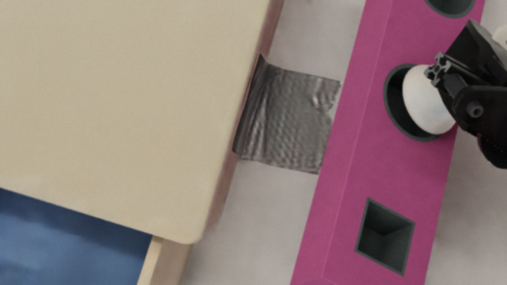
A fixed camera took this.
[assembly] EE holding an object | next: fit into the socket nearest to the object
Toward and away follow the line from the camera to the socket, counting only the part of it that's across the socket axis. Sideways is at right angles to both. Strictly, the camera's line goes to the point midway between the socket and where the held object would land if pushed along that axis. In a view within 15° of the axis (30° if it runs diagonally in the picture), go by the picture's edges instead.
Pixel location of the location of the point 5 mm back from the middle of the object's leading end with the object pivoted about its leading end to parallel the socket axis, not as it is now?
(435, 96)

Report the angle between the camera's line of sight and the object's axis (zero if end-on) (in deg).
50.1°

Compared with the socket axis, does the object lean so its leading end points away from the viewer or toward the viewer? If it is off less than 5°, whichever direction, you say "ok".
toward

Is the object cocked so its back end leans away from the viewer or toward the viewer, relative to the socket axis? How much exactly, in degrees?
away, 6.7°

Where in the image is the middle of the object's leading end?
(427, 100)

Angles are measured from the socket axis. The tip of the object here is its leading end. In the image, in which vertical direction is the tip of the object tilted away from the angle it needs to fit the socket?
Up

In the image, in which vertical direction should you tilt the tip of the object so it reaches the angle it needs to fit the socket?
Down

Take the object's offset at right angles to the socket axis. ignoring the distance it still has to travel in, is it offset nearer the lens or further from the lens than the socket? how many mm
further from the lens, 3.3 mm

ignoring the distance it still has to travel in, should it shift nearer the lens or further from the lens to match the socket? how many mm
nearer the lens, 3.3 mm

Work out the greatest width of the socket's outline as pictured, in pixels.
74 px

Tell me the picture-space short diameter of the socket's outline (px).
54 px

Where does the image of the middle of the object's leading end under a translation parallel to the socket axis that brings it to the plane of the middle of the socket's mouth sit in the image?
(423, 102)

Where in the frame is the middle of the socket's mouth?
(416, 102)

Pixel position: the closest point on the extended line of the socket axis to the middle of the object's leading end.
(421, 100)
